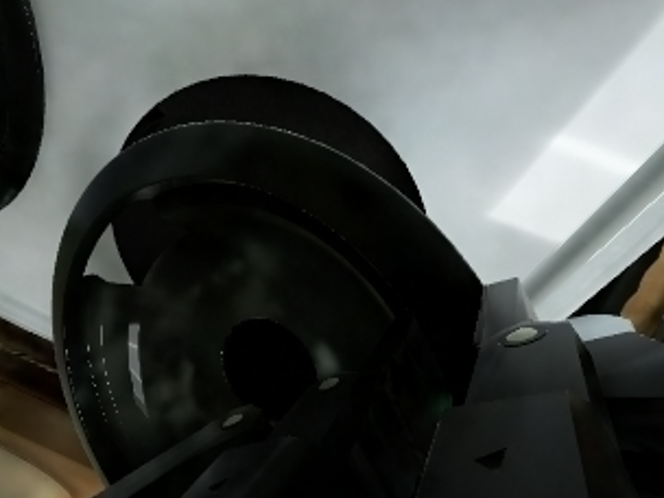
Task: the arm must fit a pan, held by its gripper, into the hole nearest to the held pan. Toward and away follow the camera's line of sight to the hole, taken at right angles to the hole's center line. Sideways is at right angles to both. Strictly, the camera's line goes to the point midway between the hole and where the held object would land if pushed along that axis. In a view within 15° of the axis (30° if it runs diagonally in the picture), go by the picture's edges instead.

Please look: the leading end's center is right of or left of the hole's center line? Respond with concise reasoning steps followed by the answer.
Leading end at x=268, y=369, hole at x=257, y=253
Gap along the axis ≈ 64.8 mm
Pushed straight in, it lands at x=300, y=285
Its miss has a component of 52.9 px right
Scale that way ≈ 1.8 px/mm
Offset = 52.9 / 1.8 = 29.4 mm
So: Right
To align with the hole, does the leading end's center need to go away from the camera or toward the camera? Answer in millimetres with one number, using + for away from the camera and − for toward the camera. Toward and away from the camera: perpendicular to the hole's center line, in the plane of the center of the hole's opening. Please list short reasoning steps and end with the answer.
Leading end at x=268, y=369, hole at x=257, y=253
Gap along the axis ≈ 64.8 mm
Pushed straight in, it lands at x=300, y=285
Its miss has a component of 10.2 px away from the camera
Scale that way ≈ 1.46 px/mm
Offset = 10.2 / 1.46 = 7.0 mm
So: -7.0
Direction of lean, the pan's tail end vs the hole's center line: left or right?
Left
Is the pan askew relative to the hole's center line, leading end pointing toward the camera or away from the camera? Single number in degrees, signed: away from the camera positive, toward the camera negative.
10
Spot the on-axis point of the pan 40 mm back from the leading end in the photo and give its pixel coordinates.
x=209, y=417
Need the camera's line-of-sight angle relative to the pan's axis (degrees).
41°
